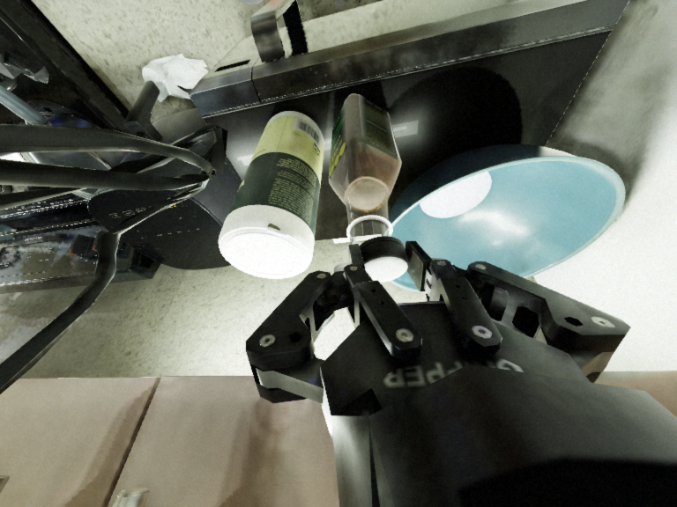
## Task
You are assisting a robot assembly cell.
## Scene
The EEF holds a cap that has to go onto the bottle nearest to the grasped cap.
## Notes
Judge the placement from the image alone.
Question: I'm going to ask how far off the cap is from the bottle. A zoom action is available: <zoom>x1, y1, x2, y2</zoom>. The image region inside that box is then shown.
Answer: <zoom>300, 200, 410, 310</zoom>
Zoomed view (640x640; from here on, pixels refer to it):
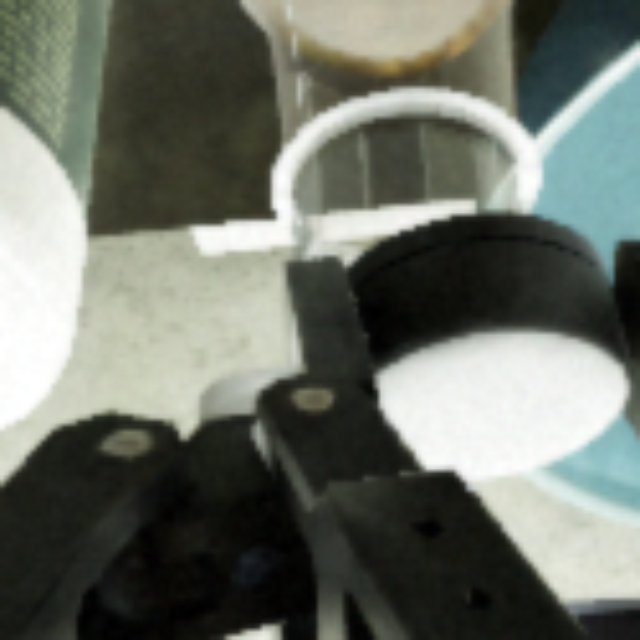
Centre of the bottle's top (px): [411, 278]
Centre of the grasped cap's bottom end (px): [463, 301]
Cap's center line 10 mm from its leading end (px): [475, 361]
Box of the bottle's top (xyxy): [294, 203, 530, 344]
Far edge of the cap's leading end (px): [469, 379]
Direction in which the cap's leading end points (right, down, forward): [-0.05, -0.79, 0.61]
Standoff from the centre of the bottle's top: 4.9 mm
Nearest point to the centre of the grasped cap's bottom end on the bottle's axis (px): [413, 307]
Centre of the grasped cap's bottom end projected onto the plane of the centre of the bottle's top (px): [460, 273]
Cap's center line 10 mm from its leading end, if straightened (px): [470, 363]
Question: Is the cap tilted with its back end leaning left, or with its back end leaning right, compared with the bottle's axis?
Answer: Right
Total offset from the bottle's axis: 6.8 mm
